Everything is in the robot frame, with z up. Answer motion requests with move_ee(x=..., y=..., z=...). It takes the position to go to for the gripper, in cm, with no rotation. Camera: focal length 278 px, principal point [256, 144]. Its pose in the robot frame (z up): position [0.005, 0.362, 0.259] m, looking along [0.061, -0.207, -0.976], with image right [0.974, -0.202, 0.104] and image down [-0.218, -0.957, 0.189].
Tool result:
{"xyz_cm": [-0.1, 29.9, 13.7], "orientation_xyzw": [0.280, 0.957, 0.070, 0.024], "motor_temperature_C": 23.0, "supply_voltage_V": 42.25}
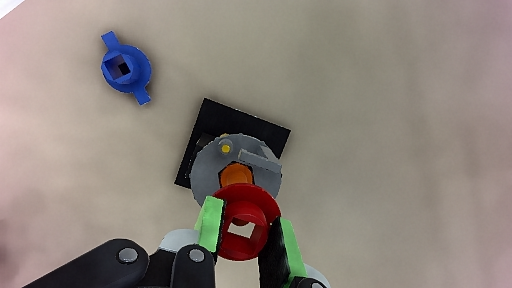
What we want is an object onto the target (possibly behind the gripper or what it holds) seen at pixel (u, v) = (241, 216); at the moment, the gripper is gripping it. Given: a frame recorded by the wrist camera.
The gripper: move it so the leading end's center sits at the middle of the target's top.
move_ee(x=-0.1, y=30.1, z=13.7)

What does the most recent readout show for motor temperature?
23.0 C
